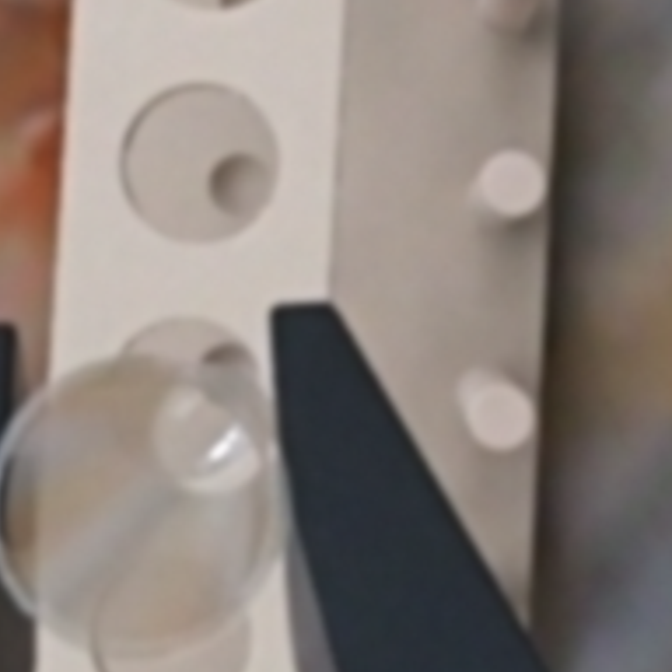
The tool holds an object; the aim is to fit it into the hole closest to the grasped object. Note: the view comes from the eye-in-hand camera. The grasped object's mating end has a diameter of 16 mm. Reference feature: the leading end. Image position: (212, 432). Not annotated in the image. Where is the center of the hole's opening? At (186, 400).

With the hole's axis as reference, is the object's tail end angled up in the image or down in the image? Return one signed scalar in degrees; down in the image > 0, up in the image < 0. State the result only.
-2.2

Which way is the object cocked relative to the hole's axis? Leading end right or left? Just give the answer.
left

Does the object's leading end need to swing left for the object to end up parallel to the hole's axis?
no

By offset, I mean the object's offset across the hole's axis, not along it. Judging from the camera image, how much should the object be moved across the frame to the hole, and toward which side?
3.3 mm toward the left

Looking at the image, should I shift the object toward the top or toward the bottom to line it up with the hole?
Shift it toward the top of the image.

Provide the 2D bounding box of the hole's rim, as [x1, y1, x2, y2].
[106, 319, 267, 481]

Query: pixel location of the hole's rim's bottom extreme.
(186, 481)

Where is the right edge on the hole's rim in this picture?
(267, 400)

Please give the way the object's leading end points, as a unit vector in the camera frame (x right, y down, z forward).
[0.02, 0.12, 0.99]

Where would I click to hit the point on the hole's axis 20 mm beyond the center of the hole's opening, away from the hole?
(172, 408)

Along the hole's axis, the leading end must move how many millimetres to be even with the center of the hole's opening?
Hard to tell when looking along the axis: probably 0 to 30 mm. A side view would help.

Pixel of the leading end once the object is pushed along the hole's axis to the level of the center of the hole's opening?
(213, 430)

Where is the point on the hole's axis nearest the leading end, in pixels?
(184, 401)
